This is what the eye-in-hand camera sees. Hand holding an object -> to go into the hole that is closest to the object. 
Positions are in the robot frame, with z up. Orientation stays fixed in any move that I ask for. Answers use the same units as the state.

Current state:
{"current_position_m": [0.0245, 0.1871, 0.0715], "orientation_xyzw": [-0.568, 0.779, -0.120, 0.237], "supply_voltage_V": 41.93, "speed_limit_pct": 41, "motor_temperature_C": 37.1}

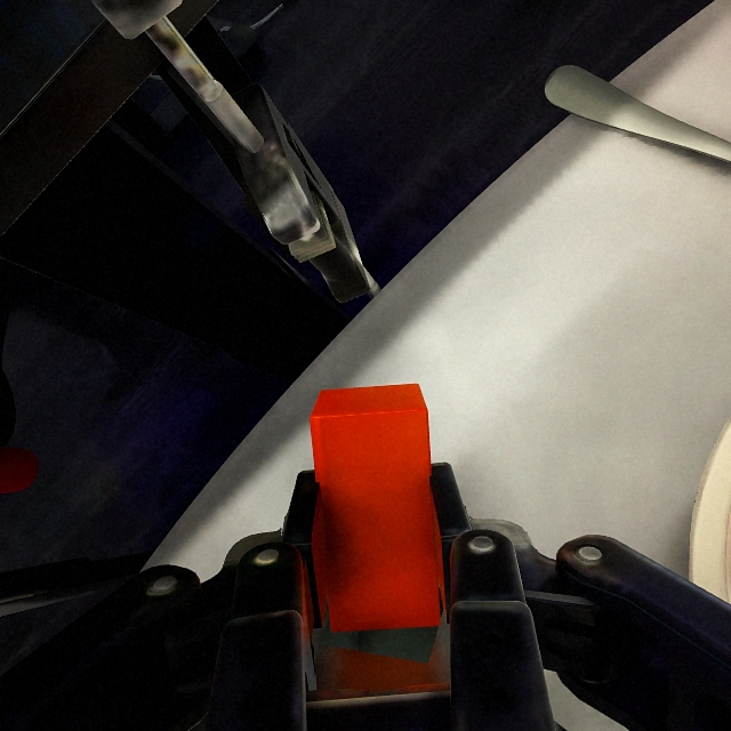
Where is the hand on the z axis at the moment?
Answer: 0.0715
